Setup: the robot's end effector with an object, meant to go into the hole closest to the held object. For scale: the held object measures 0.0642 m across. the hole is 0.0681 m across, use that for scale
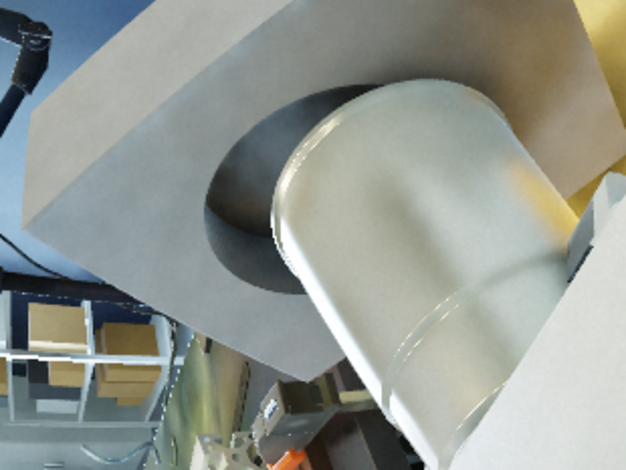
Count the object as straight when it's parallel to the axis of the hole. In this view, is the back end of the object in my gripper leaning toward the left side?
No
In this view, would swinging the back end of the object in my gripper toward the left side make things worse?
No
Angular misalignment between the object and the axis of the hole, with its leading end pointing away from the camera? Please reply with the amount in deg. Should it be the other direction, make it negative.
+5
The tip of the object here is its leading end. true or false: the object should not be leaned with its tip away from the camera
true
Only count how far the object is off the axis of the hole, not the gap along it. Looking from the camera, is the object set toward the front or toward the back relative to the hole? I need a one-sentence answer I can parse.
It is set toward the back.
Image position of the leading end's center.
(399, 196)
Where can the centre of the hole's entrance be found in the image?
(342, 202)
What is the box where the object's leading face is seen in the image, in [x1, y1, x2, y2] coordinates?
[270, 77, 514, 293]
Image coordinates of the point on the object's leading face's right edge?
(511, 134)
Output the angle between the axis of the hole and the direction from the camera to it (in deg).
48°
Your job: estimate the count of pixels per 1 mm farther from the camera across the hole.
2.8
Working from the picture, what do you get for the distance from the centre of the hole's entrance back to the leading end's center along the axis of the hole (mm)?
3.9 mm
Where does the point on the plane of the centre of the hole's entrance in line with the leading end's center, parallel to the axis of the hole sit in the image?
(393, 185)
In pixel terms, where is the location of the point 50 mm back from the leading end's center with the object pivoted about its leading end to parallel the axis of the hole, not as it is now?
(497, 361)
